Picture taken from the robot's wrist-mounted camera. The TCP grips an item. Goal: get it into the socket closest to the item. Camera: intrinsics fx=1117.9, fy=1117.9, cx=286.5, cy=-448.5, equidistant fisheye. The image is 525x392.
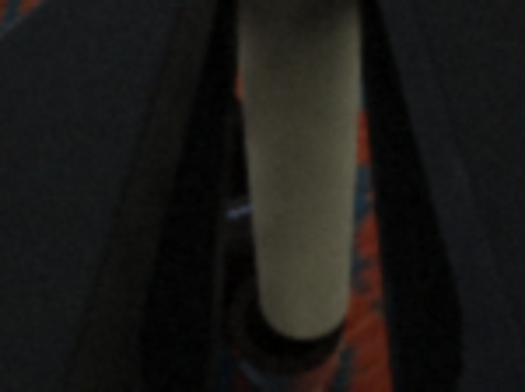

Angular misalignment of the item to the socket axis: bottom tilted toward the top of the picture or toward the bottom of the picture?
down

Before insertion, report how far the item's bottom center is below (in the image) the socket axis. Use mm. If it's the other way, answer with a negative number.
-0.6
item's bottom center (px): (304, 301)
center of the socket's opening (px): (285, 320)
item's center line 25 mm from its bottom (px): (303, 229)
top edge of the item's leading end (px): (304, 265)
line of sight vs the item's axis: 25°
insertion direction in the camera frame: [0.02, 0.77, 0.64]

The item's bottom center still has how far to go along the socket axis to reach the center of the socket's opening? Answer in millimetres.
Can't tell exactly when looking along the axis: about 6 to 27 mm. A side view would settle it.
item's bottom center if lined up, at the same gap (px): (283, 305)
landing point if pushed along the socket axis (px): (305, 316)
